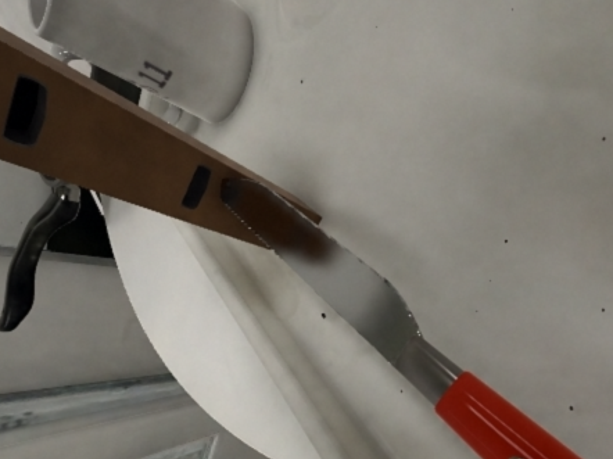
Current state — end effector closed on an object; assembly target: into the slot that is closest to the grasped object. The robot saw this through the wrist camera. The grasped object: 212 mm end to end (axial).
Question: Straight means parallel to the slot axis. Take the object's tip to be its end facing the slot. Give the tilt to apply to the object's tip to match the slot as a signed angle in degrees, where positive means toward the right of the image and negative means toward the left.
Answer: +1.6°

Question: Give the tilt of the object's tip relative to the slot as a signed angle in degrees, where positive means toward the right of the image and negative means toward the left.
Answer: -1.6°

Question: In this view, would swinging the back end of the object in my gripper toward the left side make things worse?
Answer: No

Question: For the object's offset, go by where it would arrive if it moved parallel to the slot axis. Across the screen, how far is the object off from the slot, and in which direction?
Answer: 10 mm to the right

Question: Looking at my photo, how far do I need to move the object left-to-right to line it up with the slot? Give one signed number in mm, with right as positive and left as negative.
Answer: -10 mm
